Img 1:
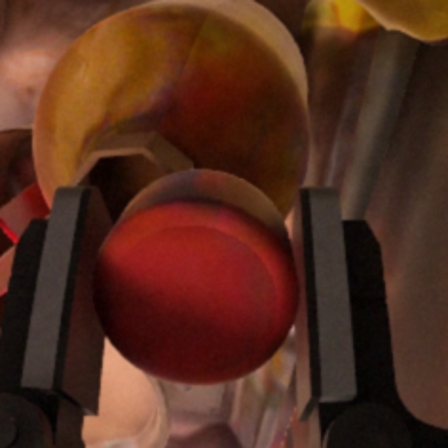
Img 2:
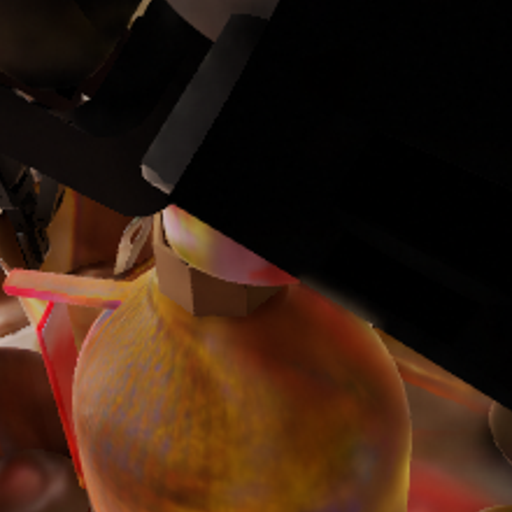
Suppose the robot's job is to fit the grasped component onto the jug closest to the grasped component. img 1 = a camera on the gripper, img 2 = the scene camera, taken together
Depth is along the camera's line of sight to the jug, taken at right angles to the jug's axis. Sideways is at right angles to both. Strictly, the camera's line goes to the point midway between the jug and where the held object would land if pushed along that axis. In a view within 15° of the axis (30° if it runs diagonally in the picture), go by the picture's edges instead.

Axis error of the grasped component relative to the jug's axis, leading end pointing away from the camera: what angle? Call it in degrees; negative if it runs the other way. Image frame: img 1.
2
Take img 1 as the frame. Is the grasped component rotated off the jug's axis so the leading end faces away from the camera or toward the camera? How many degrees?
Away, 2°
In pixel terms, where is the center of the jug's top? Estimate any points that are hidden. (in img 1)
(126, 210)
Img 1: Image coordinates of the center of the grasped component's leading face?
(202, 255)
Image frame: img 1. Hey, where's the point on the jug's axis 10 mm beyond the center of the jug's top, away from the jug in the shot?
(116, 226)
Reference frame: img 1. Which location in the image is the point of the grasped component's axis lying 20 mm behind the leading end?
(194, 299)
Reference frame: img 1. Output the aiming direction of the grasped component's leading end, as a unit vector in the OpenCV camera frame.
[-0.02, -0.30, 0.95]
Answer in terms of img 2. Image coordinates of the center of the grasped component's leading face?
(257, 225)
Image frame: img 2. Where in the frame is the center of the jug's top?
(214, 224)
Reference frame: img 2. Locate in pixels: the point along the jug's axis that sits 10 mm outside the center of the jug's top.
(212, 190)
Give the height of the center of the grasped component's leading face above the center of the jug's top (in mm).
13.0 mm
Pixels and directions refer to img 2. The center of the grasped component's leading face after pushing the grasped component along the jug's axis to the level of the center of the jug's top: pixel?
(257, 272)
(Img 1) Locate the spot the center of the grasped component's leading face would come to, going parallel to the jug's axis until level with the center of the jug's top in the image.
(206, 231)
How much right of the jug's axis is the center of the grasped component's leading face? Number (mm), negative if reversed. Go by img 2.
8.7
